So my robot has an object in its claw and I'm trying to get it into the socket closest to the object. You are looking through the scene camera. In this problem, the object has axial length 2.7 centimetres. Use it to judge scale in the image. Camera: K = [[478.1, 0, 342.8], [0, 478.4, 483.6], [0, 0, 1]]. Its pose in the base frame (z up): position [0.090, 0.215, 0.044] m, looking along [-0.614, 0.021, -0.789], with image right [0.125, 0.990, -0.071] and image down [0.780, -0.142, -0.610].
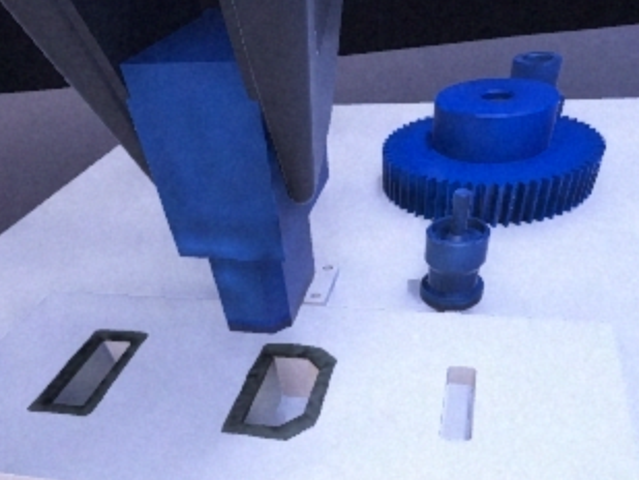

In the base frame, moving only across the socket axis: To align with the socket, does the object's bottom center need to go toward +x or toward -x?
-x

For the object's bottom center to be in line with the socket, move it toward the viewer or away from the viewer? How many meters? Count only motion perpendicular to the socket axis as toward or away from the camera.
Away, 0.002 m

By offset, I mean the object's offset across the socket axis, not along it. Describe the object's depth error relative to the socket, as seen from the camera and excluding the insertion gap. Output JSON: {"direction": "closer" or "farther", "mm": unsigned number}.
{"direction": "closer", "mm": 2}

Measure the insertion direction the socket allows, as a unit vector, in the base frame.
[0.00, 0.00, -1.00]

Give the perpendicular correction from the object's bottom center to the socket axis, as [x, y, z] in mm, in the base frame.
[-2.3, -1.8, 0.0]

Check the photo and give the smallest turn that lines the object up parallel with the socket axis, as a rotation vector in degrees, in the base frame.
[0, -1, 0]

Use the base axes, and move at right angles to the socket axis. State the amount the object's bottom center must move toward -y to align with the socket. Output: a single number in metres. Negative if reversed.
0.002
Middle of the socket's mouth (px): (284, 387)
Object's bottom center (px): (276, 296)
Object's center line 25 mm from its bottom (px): (231, 55)
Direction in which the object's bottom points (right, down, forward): [0.06, 0.60, 0.80]
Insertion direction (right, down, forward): [0.07, 0.61, 0.79]
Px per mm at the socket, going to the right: 5.9
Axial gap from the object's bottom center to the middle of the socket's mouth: 0.018 m
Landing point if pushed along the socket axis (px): (296, 395)
